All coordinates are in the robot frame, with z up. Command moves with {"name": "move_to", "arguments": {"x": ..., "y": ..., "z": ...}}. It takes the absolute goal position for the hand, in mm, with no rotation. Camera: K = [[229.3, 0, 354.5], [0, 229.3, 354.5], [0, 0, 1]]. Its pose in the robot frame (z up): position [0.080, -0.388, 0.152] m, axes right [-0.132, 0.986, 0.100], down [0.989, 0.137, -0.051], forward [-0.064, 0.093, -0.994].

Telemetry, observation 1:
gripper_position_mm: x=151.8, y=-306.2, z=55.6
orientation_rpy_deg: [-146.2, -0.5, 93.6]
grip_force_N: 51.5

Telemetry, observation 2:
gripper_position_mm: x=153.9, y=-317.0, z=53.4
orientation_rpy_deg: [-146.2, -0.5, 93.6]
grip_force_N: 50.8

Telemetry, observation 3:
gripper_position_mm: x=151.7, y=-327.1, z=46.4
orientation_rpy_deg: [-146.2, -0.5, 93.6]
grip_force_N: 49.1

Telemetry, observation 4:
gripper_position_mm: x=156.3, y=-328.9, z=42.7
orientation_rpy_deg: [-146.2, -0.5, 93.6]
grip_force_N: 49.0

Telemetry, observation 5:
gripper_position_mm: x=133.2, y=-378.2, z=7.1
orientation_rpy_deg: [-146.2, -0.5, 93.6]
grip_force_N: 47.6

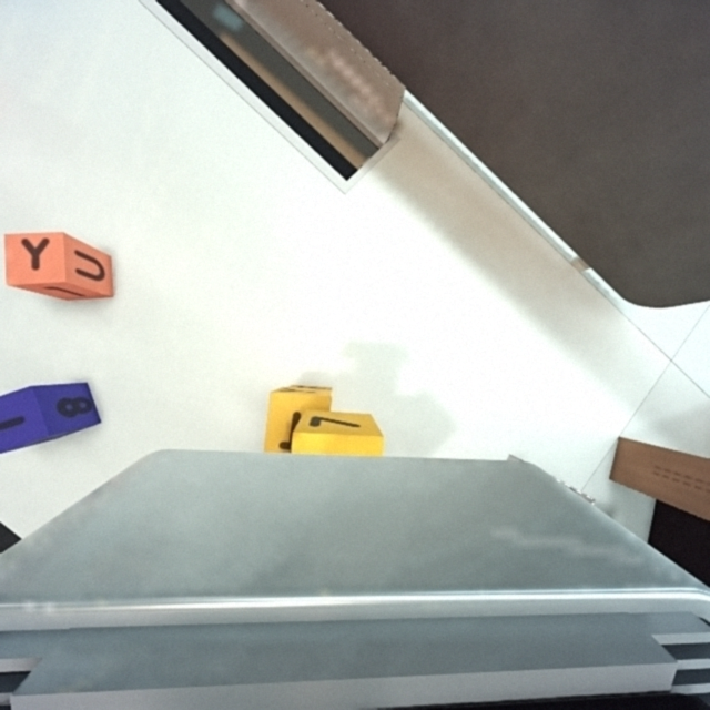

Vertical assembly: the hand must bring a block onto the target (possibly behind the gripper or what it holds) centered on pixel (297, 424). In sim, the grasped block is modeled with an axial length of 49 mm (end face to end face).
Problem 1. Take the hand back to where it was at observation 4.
{"name": "move_to", "arguments": {"x": 156.3, "y": -328.9, "z": 42.7}}
